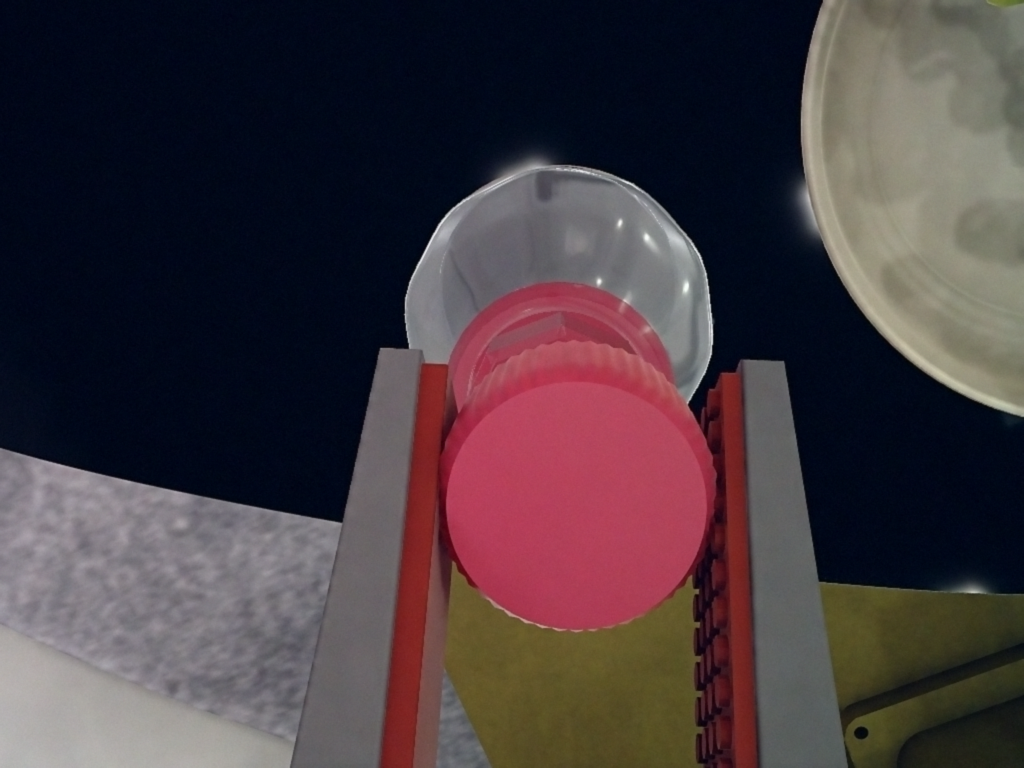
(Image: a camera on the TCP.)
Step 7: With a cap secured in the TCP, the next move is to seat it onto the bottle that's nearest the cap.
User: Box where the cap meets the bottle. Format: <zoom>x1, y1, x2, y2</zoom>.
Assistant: <zoom>330, 210, 820, 700</zoom>
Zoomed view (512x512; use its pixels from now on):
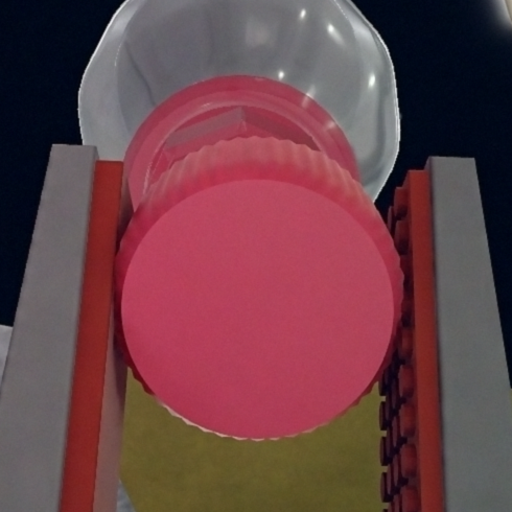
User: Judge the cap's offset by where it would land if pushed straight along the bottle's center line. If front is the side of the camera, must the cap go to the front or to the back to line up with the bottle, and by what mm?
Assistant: To the front, 3.8 mm.
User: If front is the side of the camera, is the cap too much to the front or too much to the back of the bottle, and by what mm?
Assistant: Too much to the back, 3.8 mm.
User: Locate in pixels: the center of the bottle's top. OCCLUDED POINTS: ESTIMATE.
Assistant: (239, 227)
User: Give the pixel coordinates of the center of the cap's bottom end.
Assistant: (255, 267)
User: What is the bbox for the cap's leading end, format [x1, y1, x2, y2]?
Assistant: [123, 135, 389, 392]
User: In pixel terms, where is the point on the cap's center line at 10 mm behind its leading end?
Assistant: (256, 294)
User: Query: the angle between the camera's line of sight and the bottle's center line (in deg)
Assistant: 14
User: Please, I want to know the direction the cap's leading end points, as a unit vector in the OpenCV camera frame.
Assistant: [0.06, -0.20, 0.98]
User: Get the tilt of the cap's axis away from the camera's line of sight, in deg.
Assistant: 16
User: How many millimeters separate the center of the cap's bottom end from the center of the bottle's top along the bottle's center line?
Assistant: Can't tell exactly when looking along the axis: about 0 to 9 mm. A look from the side would help.
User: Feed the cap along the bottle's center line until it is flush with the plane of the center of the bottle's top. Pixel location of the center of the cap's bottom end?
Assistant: (255, 258)
